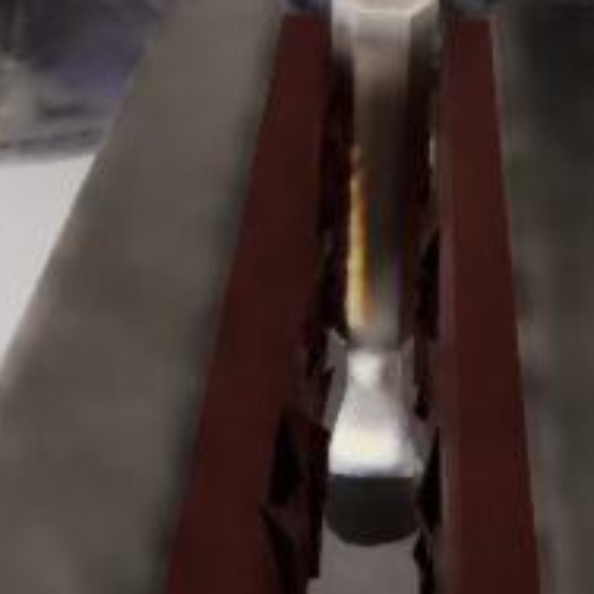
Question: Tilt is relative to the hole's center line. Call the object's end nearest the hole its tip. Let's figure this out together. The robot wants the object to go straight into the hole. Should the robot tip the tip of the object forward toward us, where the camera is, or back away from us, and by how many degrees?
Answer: Back away from us, 3 degrees.

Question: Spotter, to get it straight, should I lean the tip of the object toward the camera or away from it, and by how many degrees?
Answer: Away from the camera, 3°

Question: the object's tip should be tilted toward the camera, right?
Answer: no

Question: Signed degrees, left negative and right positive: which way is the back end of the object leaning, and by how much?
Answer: +13°
